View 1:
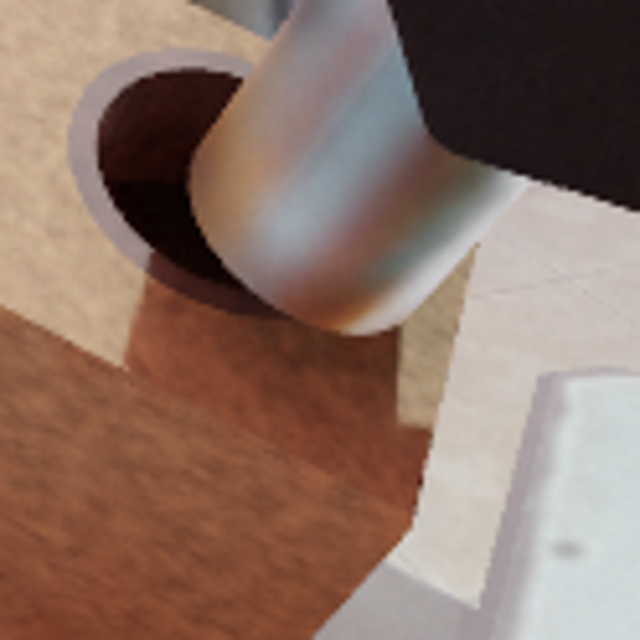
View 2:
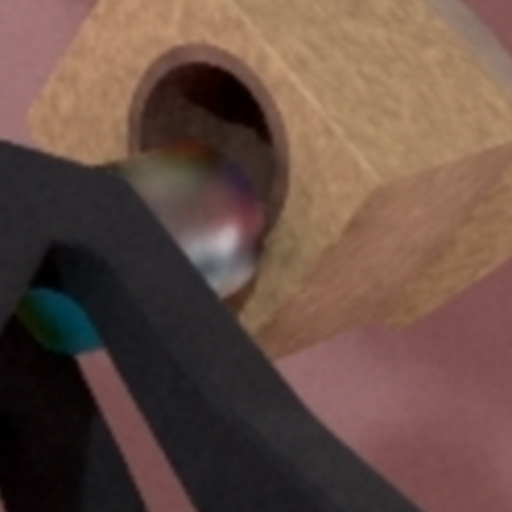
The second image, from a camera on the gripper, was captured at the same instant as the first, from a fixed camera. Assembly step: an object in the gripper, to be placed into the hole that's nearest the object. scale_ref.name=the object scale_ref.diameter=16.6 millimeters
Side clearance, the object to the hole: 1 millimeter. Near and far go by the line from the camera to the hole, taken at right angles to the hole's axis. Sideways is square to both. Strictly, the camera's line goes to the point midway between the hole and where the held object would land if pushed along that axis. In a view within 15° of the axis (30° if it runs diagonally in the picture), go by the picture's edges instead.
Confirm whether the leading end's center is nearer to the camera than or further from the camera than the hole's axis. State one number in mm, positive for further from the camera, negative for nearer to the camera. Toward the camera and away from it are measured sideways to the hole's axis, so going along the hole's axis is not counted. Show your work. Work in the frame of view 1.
View 1: leading end at (306, 223), hole at (229, 174)
View 2: leading end at (195, 221), hole at (204, 151)
Let g be the gap along the axis, d the offset away from view 1's camera, and s the offset to the right in view 1
s ≈ 5.8 mm
In view 1 it looks -0.3 mm out along the axis: 0.7 g + 0.72 d - 0.03 s = -0.3
In view 2 it looks 2.7 mm out along the axis: 0.69 g - 0.66 d - 0.29 s = 2.7
Solving: g = 3.2 mm, d = -3.3 mm
Answer: -3.3
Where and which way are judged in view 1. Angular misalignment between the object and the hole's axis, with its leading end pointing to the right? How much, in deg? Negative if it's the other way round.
-5
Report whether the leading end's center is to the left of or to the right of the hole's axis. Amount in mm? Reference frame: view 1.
right, 5.8 mm
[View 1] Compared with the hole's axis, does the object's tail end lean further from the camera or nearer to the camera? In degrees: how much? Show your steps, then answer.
If it were straight, the object would be seen about 44° from end-on
It's seen about 51° from end-on
Its tail end leans 51 - 44 = 7° further from the camera, so its leading end points nearer to the camera
Answer: further, 7°
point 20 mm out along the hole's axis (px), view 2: (63, 187)
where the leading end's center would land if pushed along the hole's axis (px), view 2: (216, 215)
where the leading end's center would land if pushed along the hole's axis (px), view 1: (288, 252)
